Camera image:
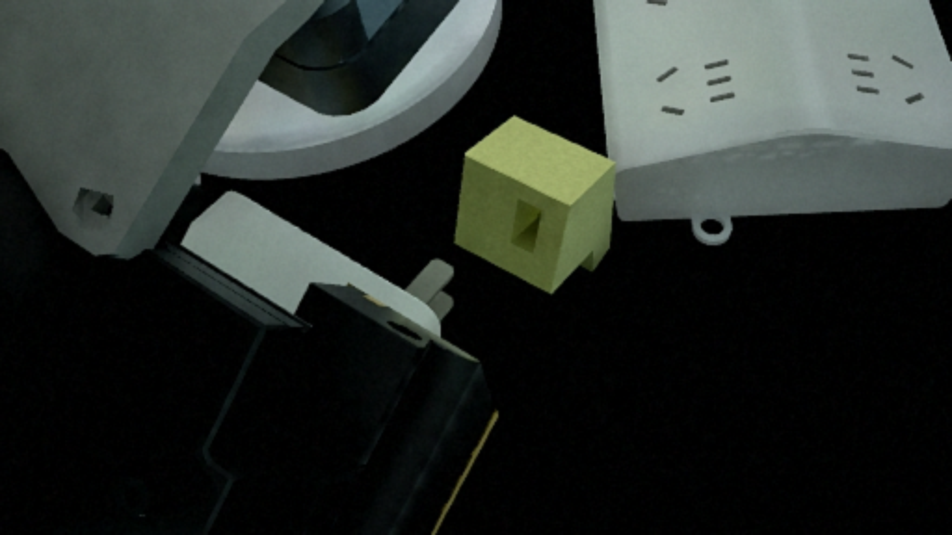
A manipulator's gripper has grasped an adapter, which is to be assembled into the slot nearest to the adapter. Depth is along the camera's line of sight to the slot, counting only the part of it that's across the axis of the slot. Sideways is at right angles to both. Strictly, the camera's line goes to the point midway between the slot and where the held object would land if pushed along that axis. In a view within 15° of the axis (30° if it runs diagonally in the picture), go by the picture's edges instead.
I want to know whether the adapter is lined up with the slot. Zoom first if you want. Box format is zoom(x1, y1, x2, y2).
zoom(370, 140, 590, 360)
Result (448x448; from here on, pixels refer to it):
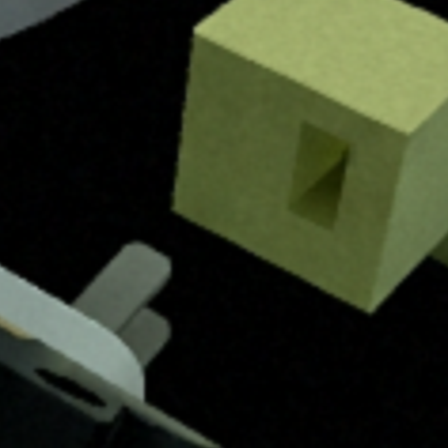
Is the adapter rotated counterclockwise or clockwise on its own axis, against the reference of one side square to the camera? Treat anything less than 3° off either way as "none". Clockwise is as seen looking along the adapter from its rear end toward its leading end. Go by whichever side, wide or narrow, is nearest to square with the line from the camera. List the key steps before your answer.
Across its leading end, its midline runs from (133,273) to (175,298)
Square to the camera, that would run from (134,268) to (174,303)
So it's rolled about 23° counterclockwise
Answer: counterclockwise
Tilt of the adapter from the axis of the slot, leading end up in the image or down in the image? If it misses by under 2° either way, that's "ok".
up
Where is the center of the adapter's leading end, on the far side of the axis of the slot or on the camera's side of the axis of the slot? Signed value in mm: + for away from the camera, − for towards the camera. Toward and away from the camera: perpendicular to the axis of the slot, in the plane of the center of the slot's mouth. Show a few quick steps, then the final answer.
Leading end at (154,285), slot at (318,177)
Gap along the axis ≈ 30.4 mm
Pushed straight in, it lands at (289,165)
Its miss has a component of 13.2 px away from the camera
Scale that way ≈ 5.42 px/mm
Offset = 13.2 / 5.42 = 2.4 mm
Answer: 2.4
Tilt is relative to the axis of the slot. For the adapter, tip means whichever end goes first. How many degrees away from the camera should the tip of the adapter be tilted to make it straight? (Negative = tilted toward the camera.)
10°
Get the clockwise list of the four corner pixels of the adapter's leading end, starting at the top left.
(132,238), (176,263), (175,331), (133,307)
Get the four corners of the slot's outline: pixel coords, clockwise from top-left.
(302,119), (351,143), (333,232), (286,209)
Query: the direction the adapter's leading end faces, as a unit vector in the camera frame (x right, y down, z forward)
[0.56, -0.65, 0.51]
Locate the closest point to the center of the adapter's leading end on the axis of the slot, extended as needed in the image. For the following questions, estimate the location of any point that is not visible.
(184,299)
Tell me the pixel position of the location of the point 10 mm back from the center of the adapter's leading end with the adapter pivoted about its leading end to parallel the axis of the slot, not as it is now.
(104,330)
